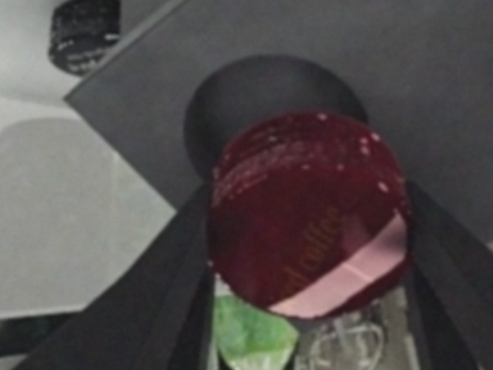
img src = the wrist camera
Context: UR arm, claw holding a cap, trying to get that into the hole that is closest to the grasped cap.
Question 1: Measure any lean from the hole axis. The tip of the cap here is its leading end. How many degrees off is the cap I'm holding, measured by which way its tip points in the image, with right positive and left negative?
-5.4°

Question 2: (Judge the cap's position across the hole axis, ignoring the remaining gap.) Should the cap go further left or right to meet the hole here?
left

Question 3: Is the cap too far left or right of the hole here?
right

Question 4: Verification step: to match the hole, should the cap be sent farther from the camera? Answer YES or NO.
NO

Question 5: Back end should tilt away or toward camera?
toward
